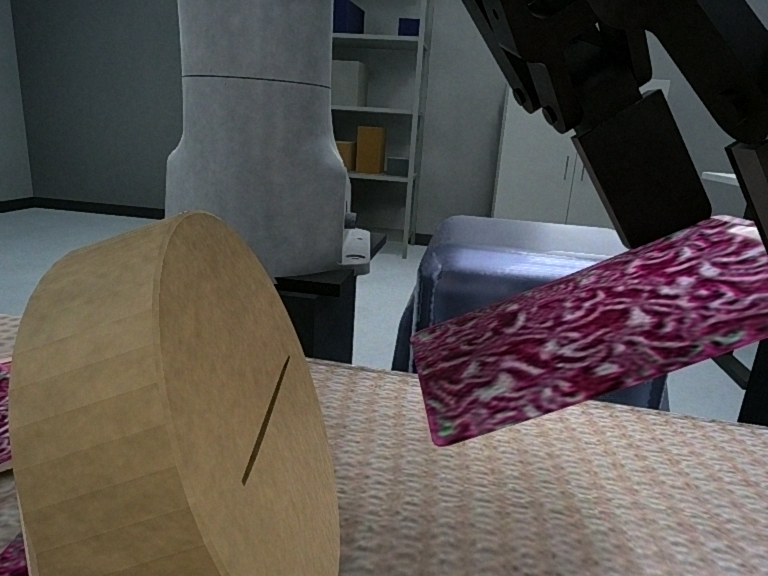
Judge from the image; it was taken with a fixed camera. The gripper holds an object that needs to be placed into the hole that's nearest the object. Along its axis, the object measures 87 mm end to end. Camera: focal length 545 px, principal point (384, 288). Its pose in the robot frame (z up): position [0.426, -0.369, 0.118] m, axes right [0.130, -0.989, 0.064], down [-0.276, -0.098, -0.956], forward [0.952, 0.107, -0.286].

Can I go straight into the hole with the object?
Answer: No. Tilt the object's rear end 3 degrees toward the bottom of the picture, pivoting on its leading end. Move the object 4 mm toward the top of the picture and 1 mm toward the viewer. Then guide it straight in.
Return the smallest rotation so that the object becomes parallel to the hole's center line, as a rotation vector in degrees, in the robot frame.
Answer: [3, 0, 0]
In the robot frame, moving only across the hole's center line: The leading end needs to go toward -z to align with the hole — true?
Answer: No
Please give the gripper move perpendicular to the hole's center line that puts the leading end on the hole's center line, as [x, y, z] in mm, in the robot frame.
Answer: [0.3, 1.8, 4.2]
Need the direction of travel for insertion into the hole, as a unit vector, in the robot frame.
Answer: [-0.15, 0.92, -0.37]
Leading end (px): (419, 380)
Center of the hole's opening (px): (271, 405)
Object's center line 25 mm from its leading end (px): (526, 340)
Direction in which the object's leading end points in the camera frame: [-0.93, 0.36, 0.07]
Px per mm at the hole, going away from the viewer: 1.4
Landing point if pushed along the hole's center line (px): (278, 424)
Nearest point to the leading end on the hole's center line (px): (412, 361)
